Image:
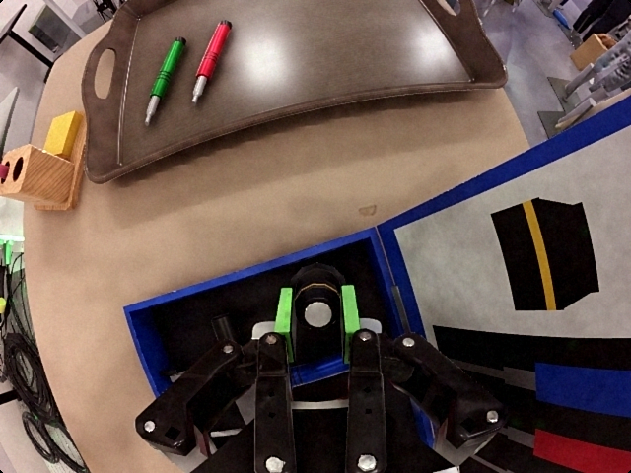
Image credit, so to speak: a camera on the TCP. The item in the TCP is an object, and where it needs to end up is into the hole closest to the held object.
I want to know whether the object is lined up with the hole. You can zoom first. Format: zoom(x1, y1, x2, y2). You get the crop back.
zoom(270, 230, 380, 340)
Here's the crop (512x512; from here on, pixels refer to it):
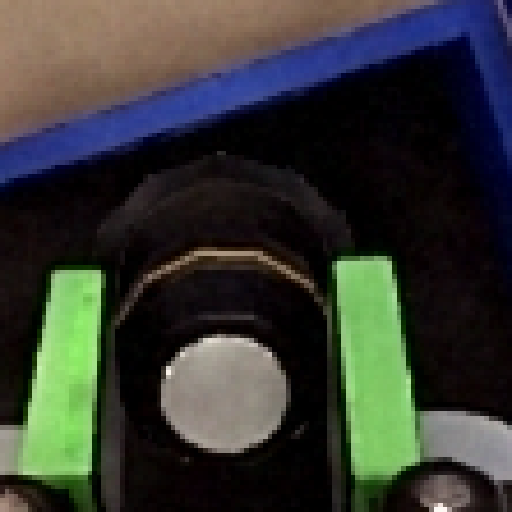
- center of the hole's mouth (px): (225, 292)
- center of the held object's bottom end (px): (225, 325)
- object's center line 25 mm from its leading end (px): (224, 396)
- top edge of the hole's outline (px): (225, 179)
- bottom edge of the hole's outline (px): (225, 402)
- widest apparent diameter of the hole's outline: 227 px
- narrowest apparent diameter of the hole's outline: 220 px
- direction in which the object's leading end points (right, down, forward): [0.01, -0.11, 0.99]
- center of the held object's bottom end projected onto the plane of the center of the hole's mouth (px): (225, 322)
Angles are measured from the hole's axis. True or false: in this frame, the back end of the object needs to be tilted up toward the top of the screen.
True
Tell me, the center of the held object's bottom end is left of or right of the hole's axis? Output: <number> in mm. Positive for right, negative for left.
0.0
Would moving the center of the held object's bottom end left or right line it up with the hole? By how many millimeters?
0.0 mm
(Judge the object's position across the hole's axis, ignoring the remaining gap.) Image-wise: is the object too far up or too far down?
Too far down
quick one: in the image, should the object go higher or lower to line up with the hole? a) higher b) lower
a
